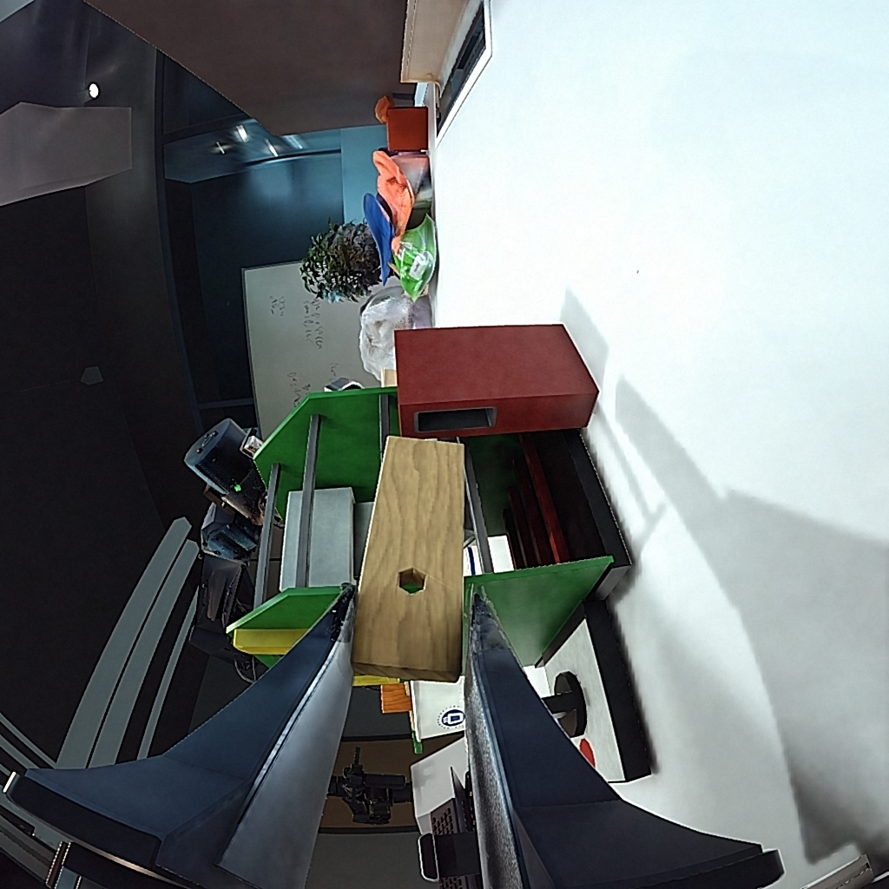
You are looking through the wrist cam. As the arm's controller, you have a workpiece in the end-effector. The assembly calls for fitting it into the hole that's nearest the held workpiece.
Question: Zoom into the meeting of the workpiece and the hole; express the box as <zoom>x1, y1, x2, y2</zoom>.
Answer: <zoom>230, 300, 650, 720</zoom>
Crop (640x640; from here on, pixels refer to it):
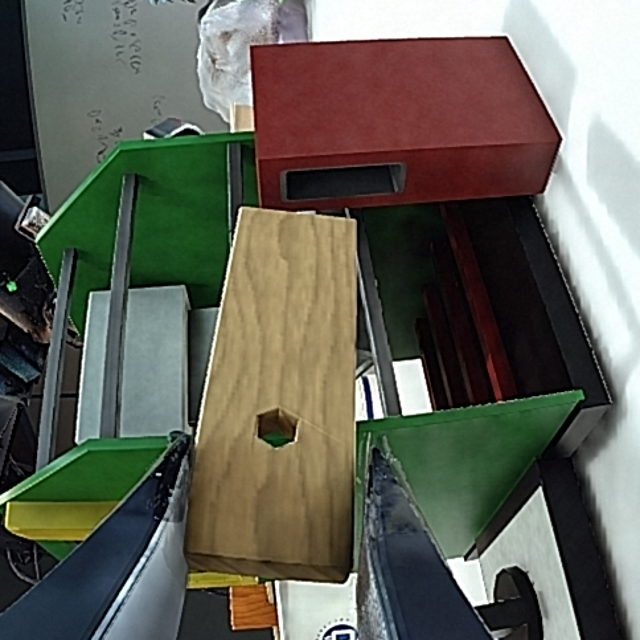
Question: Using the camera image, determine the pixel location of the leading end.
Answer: (297, 224)
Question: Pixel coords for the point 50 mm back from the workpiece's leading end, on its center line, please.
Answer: (278, 410)
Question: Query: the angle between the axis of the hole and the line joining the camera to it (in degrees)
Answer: 46.0 degrees
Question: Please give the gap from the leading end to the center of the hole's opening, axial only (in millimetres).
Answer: 13.7 mm
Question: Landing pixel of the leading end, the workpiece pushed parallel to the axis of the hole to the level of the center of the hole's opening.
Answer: (292, 181)
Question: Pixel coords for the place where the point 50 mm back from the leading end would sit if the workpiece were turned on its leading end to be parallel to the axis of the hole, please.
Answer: (322, 429)
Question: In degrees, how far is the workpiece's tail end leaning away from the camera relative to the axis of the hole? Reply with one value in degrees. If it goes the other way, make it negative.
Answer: -9.5
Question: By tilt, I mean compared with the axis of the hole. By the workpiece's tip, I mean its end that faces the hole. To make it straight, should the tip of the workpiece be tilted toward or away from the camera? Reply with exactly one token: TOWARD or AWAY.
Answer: TOWARD
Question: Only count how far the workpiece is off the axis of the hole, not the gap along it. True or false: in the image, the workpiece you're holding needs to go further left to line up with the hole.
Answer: False
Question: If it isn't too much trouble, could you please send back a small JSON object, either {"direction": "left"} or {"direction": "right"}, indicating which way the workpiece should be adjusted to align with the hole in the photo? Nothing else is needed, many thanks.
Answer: {"direction": "right"}
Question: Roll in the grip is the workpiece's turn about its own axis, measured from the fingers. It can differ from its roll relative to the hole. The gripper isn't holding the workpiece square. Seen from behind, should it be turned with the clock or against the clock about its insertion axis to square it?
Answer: It should be turned against the clock.
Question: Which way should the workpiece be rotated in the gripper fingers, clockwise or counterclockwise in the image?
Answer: Counterclockwise
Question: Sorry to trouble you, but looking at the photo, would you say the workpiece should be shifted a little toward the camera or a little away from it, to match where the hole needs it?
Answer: away
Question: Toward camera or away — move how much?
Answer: 2.9 mm away from the camera.
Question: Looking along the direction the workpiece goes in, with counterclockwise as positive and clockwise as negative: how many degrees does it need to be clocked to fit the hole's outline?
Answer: 6.1°
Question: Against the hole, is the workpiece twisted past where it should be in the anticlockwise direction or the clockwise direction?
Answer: clockwise
